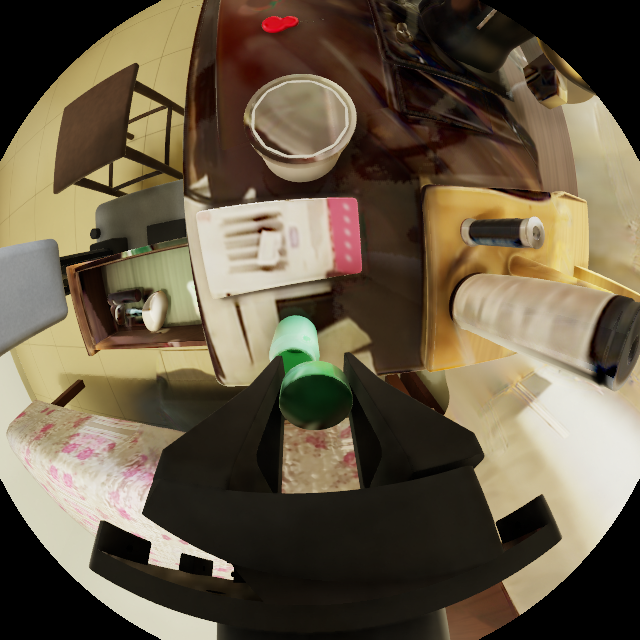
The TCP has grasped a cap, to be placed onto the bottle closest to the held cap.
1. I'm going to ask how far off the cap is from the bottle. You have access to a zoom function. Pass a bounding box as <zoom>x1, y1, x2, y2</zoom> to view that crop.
<zoom>240, 300, 380, 440</zoom>
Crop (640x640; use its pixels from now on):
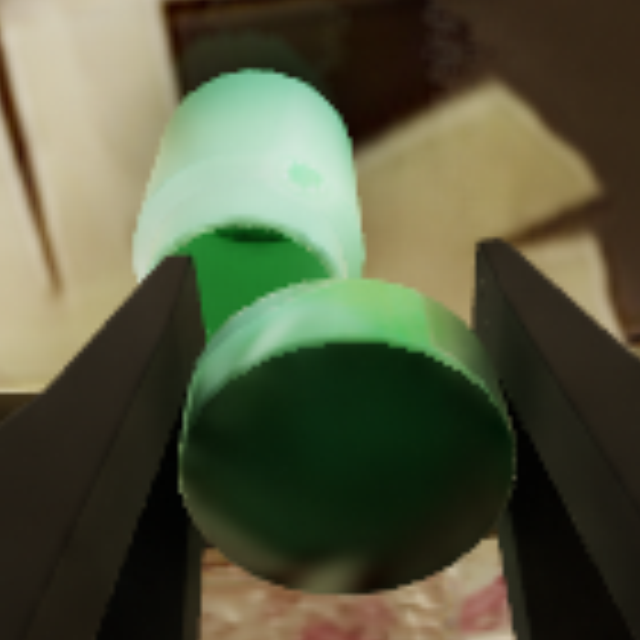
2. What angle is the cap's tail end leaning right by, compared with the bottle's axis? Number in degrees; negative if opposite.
0
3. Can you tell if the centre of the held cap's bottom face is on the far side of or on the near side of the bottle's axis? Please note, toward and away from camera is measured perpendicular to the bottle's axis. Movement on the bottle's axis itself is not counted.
Near side
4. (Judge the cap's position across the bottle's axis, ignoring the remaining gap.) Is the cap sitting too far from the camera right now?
No
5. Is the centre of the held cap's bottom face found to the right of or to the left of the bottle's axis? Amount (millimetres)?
10.4 mm right
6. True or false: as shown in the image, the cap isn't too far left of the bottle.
True
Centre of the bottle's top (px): x=244, y=311
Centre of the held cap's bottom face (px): x=343, y=409
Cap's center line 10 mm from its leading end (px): x=348, y=475
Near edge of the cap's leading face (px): x=347, y=274
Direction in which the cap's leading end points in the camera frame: [-0.06, -0.34, 0.94]
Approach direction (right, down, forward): [-0.06, -0.33, 0.94]
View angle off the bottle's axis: 31 deg
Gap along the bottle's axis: 27.7 mm
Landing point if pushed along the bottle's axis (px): x=333, y=271
